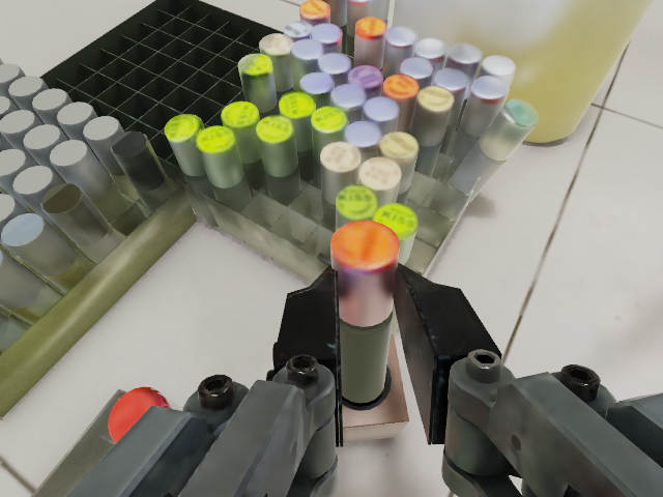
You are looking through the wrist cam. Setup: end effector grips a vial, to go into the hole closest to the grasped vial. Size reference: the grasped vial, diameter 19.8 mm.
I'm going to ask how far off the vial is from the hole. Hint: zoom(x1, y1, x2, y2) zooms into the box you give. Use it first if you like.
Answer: zoom(230, 230, 490, 490)
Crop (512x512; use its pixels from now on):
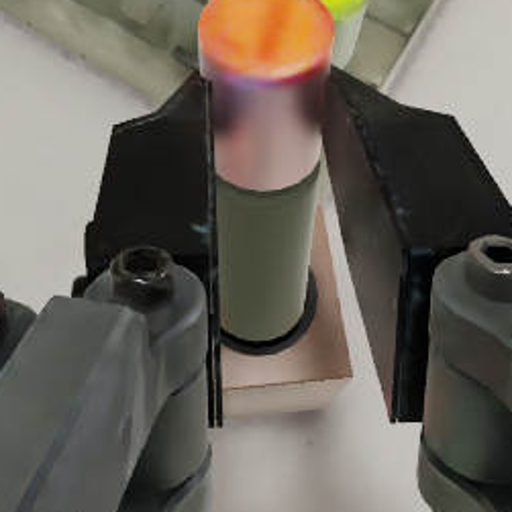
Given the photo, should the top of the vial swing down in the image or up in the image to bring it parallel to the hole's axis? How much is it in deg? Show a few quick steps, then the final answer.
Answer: Bottom at (255, 300)
50 mm back along its center line: (261, 145)
If it were straight, that would be at (273, 219)
The difference has a component of 78.1 px up in the image
At about 5.9 px/mm, that's 78.1 / 5.9 = 13.2 mm
Its top leans asin(13.2 / 50) = 15° that way, so its bottom points down in the image
Answer: 15° down
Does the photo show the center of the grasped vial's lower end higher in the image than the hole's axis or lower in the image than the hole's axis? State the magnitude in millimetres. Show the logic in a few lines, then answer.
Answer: Bottom at (255, 300), hole at (256, 291)
Gap along the axis ≈ 8.3 mm
Pushed straight in, it lands at (253, 309)
Its miss has a component of 17.9 px down in the image
Scale that way ≈ 4.72 px/mm
Offset = 17.9 / 4.72 = 3.8 mm
Answer: 3.8 mm lower
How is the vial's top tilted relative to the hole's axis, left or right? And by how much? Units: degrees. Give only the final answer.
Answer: 1° left
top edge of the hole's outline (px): (254, 238)
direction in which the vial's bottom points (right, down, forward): [0.03, 0.73, 0.69]
